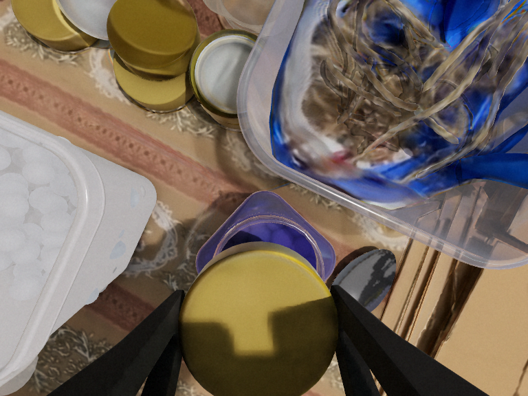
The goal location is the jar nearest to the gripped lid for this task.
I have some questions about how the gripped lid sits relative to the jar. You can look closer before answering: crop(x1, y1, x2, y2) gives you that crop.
crop(100, 86, 410, 396)
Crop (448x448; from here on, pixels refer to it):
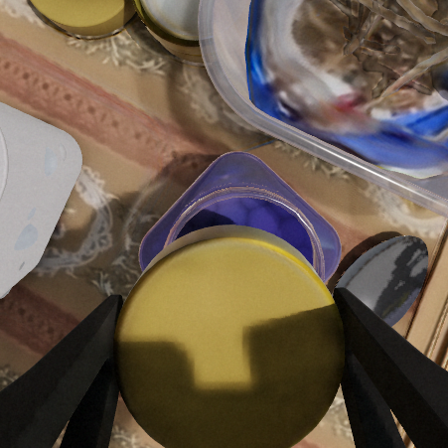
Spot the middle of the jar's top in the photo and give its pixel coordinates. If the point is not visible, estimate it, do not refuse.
[243, 273]
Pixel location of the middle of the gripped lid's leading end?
[229, 325]
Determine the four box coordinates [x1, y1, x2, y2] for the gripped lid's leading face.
[128, 224, 330, 422]
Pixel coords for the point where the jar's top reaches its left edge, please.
[160, 279]
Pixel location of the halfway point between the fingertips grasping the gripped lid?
[229, 308]
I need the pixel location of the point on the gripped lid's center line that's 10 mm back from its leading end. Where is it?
[229, 343]
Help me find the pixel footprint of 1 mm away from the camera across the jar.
3.1
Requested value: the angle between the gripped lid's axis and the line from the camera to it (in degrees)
25
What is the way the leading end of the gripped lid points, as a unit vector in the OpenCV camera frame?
[-0.02, -0.04, 1.00]
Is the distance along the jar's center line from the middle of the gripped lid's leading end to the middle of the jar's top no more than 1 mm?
no
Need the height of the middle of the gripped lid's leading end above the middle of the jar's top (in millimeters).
13
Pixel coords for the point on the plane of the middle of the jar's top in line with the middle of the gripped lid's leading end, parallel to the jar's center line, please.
[229, 306]
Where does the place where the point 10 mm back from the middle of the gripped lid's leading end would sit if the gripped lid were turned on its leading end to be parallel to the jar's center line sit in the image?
[229, 342]
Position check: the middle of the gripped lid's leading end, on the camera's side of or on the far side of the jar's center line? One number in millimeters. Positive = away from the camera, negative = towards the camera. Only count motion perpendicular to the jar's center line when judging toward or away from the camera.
10
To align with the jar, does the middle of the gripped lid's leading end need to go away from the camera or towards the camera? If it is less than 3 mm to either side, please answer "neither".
towards
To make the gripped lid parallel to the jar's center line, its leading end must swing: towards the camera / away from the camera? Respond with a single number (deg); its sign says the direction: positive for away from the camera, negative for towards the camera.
1
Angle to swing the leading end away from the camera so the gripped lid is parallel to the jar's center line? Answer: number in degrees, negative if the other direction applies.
1
